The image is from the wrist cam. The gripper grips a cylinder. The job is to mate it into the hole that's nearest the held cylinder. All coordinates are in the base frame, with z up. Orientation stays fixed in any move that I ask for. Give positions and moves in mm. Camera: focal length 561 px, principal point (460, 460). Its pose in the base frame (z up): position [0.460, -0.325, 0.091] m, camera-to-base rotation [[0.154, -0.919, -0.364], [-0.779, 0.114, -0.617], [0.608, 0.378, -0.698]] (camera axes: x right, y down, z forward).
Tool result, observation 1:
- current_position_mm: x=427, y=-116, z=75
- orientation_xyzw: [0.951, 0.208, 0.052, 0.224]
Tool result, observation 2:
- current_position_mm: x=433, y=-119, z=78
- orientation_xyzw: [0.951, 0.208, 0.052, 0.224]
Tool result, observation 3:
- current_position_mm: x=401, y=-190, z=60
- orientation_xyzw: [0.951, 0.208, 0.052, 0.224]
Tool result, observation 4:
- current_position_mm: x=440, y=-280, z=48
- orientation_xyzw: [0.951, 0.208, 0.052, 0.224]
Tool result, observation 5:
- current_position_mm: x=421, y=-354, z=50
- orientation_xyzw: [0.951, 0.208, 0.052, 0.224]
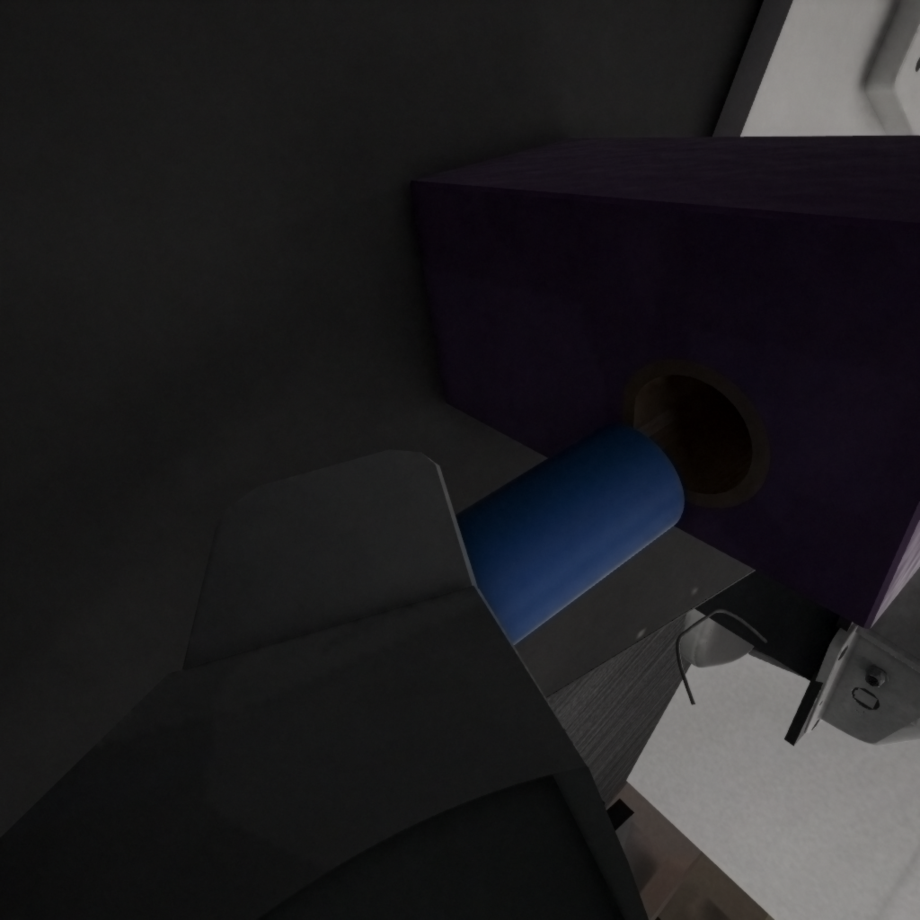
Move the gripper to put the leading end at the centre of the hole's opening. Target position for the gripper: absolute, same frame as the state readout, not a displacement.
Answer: x=426, y=-361, z=51

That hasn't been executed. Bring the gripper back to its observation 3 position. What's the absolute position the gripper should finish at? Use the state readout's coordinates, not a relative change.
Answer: x=401, y=-190, z=60
